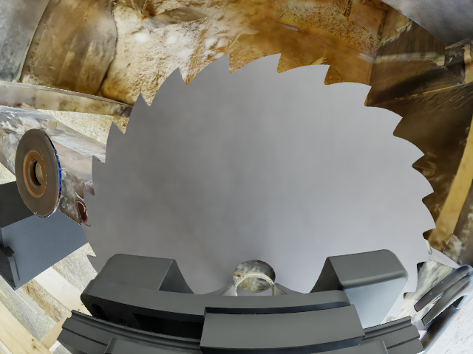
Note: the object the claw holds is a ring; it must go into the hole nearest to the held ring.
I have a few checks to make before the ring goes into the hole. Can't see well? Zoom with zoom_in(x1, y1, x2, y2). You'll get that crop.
zoom_in(200, 250, 300, 350)
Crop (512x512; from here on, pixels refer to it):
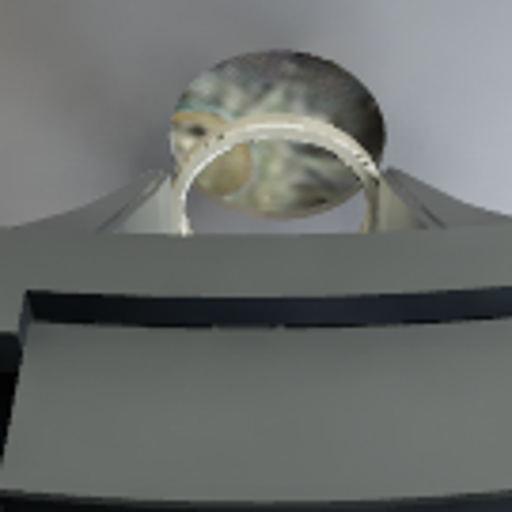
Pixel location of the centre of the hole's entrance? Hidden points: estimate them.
(277, 139)
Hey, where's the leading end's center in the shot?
(274, 203)
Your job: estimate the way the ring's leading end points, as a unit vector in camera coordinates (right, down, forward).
[0.07, -0.07, 0.99]
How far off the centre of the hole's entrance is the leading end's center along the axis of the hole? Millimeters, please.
4.9 mm
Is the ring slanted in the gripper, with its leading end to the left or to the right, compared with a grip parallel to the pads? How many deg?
Unclear from this view: somewhere between 11.0° left and 26.0° right. A closer look or another angle would help.
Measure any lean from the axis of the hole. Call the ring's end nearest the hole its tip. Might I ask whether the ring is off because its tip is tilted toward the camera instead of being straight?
No
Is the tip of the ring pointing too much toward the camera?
No
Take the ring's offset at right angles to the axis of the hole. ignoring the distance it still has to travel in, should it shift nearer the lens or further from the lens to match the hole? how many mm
nearer the lens, 8.0 mm
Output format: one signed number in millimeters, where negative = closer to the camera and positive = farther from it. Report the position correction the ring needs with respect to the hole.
-8.0
